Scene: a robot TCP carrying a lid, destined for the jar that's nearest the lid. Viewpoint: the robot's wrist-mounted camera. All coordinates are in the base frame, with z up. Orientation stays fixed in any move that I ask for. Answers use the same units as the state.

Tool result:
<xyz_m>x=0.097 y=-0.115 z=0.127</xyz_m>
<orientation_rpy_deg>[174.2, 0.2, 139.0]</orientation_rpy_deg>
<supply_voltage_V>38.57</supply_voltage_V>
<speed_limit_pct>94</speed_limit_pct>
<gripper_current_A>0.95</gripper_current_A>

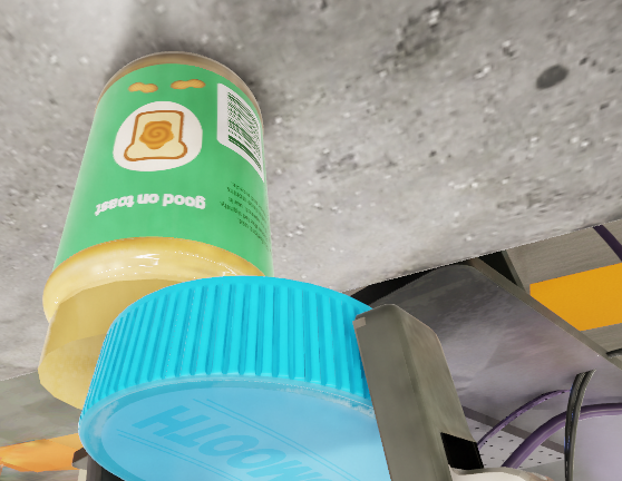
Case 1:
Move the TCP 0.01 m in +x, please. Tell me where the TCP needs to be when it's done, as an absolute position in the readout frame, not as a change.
x=0.107 y=-0.115 z=0.127
